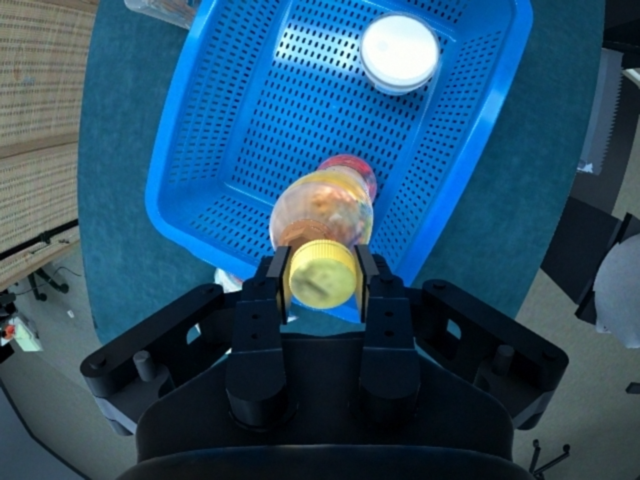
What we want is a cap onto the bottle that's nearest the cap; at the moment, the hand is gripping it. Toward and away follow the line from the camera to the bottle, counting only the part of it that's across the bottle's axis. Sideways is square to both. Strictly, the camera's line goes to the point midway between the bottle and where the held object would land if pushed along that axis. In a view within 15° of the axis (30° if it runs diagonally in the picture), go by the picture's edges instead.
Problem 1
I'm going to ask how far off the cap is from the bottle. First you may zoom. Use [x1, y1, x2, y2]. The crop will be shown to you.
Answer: [250, 190, 420, 360]
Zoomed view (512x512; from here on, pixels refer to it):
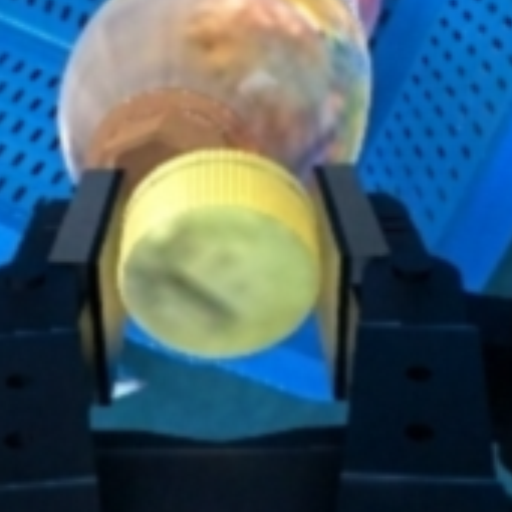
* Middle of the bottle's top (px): (158, 204)
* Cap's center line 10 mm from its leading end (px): (220, 271)
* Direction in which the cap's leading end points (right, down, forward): [-0.01, -0.50, 0.86]
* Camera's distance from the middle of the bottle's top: 15.8 cm
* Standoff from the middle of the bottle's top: 5.6 mm
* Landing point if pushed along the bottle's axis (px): (225, 218)
